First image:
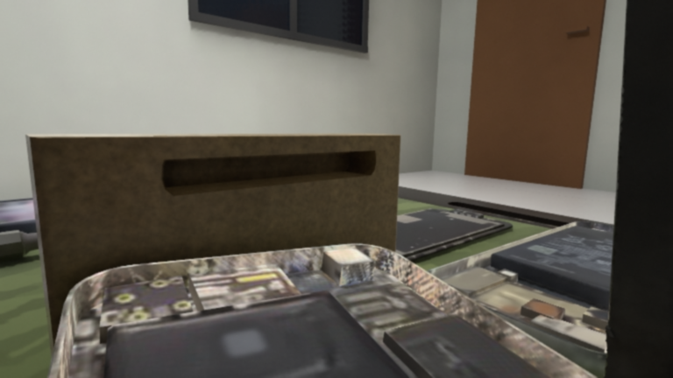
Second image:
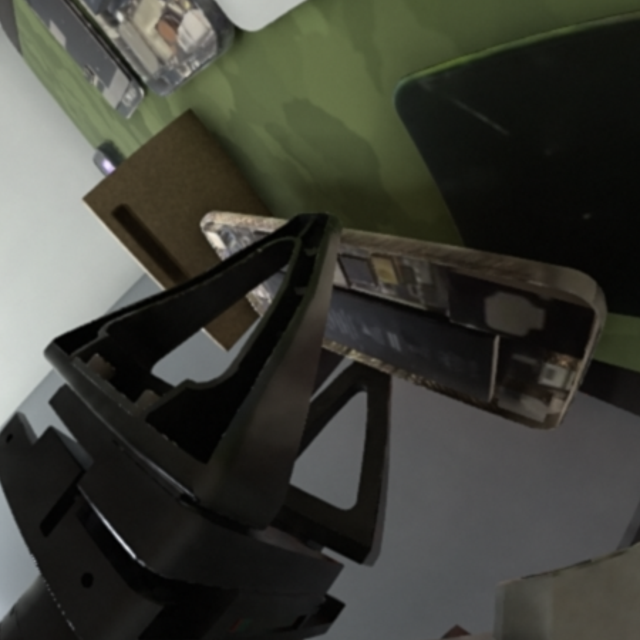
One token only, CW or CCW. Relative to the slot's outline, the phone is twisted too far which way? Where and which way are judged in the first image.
CW

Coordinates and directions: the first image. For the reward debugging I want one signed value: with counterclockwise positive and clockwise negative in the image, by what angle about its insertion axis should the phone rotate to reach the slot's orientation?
3°

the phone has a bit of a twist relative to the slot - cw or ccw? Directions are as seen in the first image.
cw

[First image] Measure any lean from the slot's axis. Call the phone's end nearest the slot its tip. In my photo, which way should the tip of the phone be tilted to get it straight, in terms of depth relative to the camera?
Toward the camera

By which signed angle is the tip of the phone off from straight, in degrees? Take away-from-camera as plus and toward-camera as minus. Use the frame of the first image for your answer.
+9°

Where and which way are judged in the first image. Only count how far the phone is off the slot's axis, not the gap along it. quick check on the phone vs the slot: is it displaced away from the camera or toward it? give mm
toward the camera, 11.6 mm

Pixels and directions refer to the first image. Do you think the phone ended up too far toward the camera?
Yes

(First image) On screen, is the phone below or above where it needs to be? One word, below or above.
below

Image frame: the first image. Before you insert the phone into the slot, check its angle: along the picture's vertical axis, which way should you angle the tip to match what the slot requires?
Down

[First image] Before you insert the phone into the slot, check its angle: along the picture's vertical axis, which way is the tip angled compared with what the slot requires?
Up
